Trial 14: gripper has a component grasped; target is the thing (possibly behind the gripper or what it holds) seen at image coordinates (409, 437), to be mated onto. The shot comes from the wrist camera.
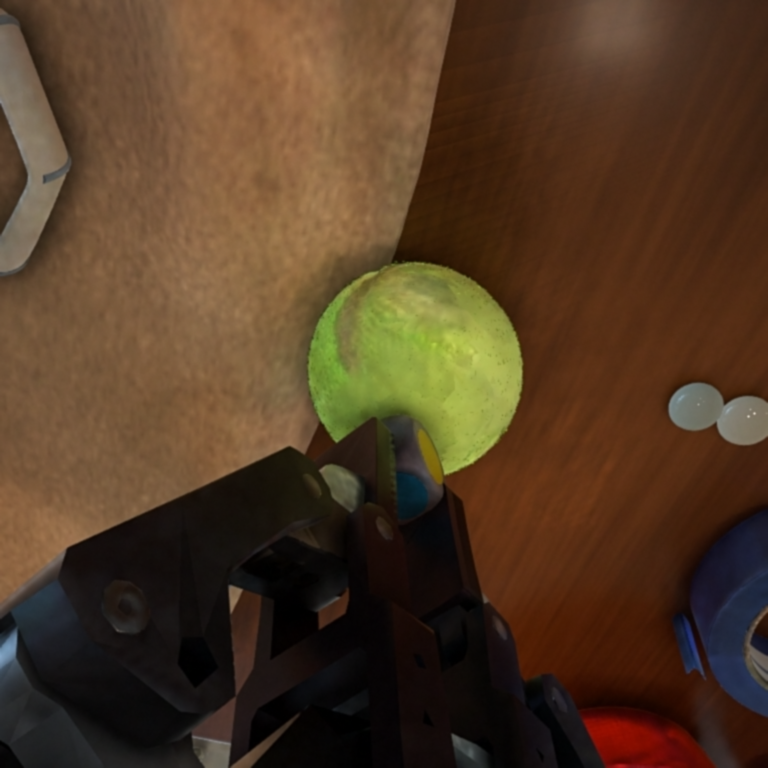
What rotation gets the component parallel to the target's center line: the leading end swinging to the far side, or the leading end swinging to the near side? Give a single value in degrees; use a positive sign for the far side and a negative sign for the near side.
-0.8

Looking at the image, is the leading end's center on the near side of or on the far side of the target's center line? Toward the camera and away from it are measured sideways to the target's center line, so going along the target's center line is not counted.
Far side

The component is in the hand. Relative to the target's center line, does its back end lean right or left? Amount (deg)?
0.7° right

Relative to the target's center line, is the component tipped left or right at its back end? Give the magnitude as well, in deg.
0.7° right

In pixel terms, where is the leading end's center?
(397, 445)

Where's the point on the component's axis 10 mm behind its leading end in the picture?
(396, 469)

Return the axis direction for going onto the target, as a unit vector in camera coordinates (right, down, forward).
[0.06, -0.56, 0.83]

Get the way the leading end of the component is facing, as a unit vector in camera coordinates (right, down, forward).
[0.05, -0.54, 0.84]

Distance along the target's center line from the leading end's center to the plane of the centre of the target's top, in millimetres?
1 mm

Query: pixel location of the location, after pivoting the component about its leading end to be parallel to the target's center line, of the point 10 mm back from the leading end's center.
(395, 470)

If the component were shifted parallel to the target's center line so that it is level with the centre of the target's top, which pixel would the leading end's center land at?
(397, 442)
